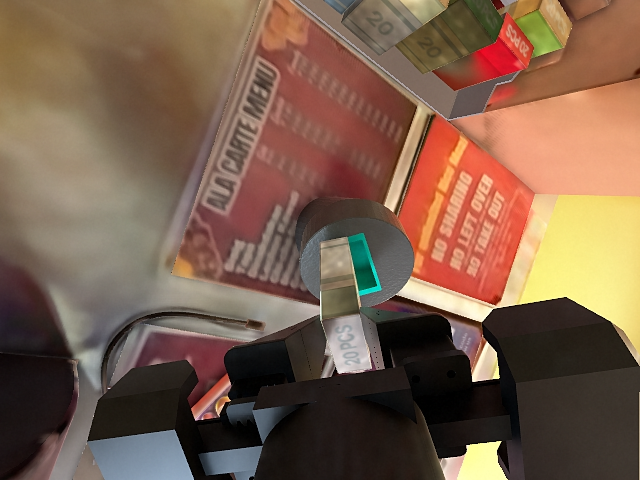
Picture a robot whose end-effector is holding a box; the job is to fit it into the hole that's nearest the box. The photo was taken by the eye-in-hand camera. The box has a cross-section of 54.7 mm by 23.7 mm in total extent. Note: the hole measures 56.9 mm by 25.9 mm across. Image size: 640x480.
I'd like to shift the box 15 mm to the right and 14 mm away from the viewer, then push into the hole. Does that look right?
No. Roll the box 7° anticlockwise, as seen from its rear end. Then make that move, and guide it straight in.
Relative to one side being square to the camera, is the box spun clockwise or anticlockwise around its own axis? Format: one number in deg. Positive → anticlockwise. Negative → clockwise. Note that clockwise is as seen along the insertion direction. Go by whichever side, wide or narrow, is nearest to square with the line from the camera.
+6
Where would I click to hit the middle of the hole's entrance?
(356, 267)
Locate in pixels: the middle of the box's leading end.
(339, 264)
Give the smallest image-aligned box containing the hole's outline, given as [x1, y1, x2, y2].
[333, 239, 377, 292]
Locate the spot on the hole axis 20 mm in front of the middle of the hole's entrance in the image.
(359, 281)
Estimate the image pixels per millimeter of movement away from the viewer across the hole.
0.9
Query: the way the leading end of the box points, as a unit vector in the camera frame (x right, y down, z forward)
[-0.01, -0.54, 0.84]
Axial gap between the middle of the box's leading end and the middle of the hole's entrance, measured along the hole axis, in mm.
11 mm
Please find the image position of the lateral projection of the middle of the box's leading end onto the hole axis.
(358, 275)
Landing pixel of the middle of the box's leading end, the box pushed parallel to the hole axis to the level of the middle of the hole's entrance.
(338, 257)
